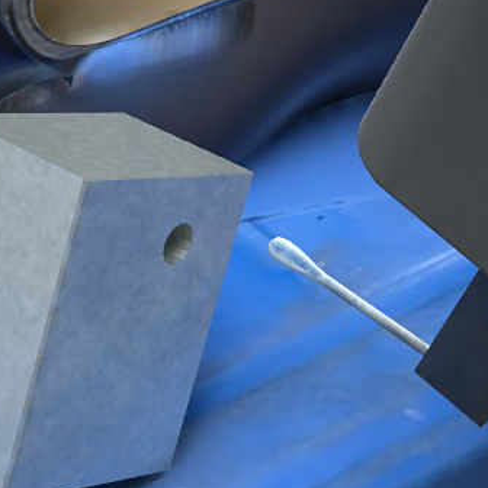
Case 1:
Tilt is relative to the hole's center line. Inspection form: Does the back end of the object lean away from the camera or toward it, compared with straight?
The back end leans 8° toward the camera.

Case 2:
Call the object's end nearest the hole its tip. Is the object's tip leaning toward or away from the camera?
It's leaning away from the camera.

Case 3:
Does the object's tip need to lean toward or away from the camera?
It needs to lean toward the camera.

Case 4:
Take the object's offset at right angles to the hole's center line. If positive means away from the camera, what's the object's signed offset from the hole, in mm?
-7.5 mm

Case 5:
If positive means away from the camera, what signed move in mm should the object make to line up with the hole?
+7.5 mm

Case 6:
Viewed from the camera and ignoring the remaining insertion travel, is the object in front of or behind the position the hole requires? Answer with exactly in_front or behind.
in_front

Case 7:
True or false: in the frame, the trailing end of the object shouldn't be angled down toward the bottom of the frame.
True

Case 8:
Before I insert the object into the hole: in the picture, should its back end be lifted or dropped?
Lifted

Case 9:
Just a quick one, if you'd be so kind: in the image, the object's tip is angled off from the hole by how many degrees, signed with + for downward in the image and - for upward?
-7°

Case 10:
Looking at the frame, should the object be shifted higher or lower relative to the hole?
Lower

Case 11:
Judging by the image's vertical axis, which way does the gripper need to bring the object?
Down

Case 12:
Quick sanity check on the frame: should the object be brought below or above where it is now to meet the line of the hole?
Below
